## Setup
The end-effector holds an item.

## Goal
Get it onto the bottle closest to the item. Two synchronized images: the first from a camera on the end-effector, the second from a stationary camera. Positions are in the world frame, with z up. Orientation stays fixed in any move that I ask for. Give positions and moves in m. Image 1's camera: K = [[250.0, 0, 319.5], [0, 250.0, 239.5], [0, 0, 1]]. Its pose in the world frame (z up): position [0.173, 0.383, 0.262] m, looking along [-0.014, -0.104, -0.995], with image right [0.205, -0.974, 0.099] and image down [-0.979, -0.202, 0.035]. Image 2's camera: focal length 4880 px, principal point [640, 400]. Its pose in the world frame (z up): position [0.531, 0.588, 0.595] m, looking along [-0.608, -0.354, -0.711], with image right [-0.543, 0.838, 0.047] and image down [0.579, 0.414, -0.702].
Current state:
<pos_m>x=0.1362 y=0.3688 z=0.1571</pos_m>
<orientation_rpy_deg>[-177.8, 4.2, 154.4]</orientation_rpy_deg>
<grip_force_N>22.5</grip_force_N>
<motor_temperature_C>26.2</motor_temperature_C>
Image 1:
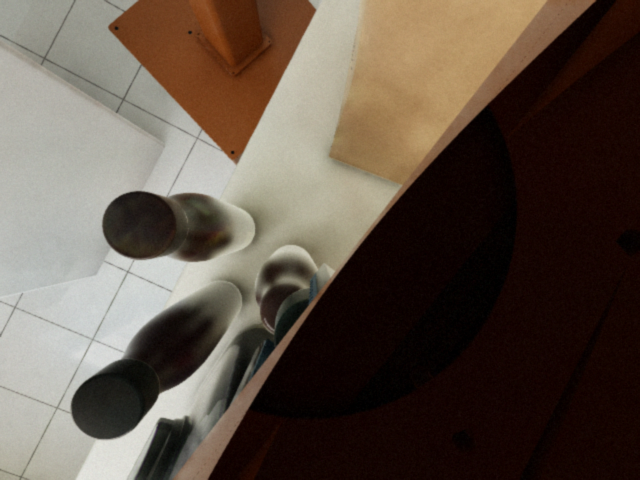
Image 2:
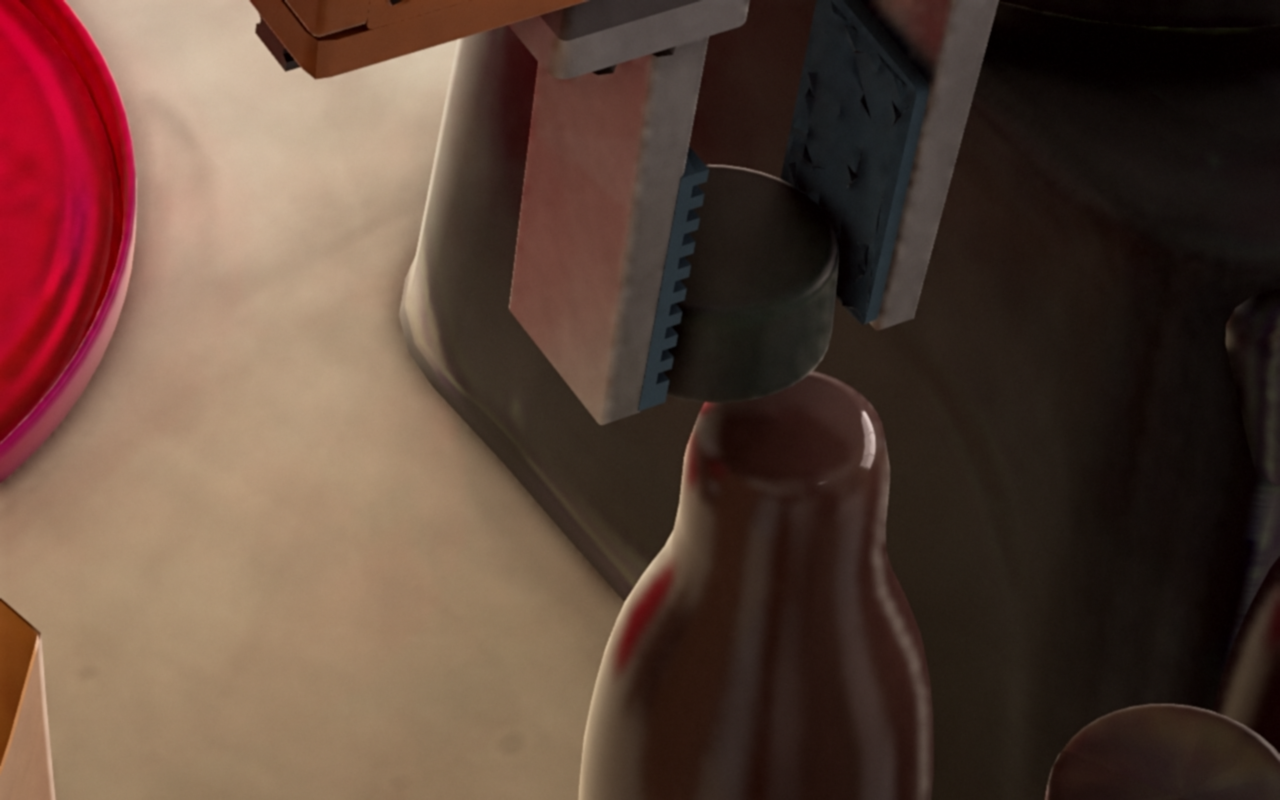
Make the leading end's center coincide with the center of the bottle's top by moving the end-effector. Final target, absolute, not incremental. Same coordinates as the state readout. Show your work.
Now at x=0.1362 y=0.3688 z=0.1571
Move by x=-0.0031 y=0.0116 z=-0.0135
x: 0.1362 - 0.0031 = 0.1331
y: 0.3688 + 0.0116 = 0.3804
z: 0.1571 - 0.0135 = 0.1436
Final answer: x=0.1331 y=0.3804 z=0.1436

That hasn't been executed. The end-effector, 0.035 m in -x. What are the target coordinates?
x=0.1012 y=0.3688 z=0.1571
